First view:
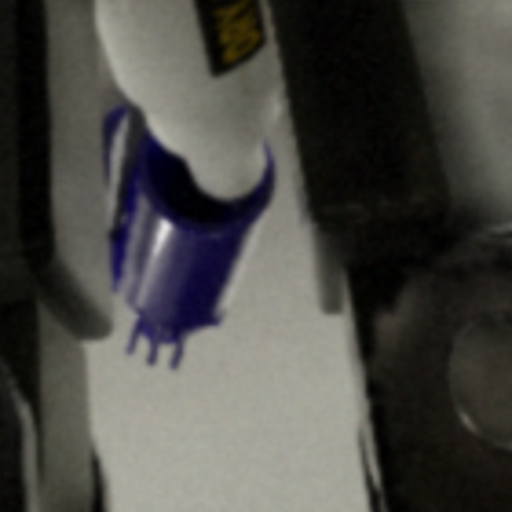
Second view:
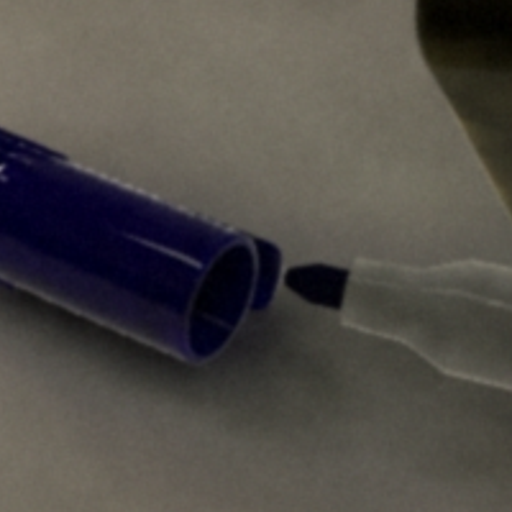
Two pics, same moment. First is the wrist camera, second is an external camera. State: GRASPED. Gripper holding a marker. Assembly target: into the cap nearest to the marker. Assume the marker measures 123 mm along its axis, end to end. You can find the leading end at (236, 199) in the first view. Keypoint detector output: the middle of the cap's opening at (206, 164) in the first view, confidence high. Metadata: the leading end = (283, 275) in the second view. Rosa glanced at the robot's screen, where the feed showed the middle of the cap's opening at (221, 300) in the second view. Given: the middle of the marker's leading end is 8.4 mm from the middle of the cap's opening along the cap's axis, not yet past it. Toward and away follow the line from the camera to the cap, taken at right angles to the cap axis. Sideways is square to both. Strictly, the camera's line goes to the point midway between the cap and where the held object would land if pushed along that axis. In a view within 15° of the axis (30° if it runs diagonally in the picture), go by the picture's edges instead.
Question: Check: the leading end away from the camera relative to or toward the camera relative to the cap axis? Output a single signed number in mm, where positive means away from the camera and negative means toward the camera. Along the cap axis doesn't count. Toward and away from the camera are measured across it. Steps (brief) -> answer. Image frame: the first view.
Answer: The first view: leading end at (236, 199), cap at (206, 164)
The second view: leading end at (283, 275), cap at (221, 300)
Let g be the gap along the axis, d the offset away from the first view's camera, and s the offset to the right in the first view
s ≈ 4.0 mm
In the first view it looks -2.1 mm out along the axis: 0.48 g + 0.88 d - 0.03 s = -2.1
In the second view it looks 5.0 mm out along the axis: 0.91 g + 0.15 d - 0.4 s = 5.0
Solving: g = 8.4 mm, d = -6.8 mm
Answer: -6.8
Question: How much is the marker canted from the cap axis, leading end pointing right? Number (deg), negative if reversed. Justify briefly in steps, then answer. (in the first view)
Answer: Leading end at (236, 199)
30 mm back along its center line: (196, 31)
If it were straight, that would be at (295, 32)
The difference has a component of 94.5 px left
At about 12.18 px/mm, that's 94.5 / 12.18 = 7.8 mm
Its tail end leans asin(7.8 / 30) = 15° that way, so its leading end points right
Answer: +15
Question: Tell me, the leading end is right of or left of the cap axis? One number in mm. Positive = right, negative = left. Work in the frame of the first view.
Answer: +4.0
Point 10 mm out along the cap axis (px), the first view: (220, 118)
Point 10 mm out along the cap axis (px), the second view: (298, 333)
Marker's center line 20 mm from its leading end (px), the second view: (463, 317)
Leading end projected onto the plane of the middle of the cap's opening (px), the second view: (217, 248)
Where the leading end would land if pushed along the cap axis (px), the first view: (223, 236)
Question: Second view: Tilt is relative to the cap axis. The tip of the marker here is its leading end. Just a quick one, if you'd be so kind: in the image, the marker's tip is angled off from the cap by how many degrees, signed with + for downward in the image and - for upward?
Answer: +10°
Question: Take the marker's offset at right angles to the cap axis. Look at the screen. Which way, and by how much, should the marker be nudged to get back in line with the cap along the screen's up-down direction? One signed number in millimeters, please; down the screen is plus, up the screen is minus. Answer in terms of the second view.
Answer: +5.1 mm
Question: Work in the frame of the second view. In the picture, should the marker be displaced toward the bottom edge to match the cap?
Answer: Yes
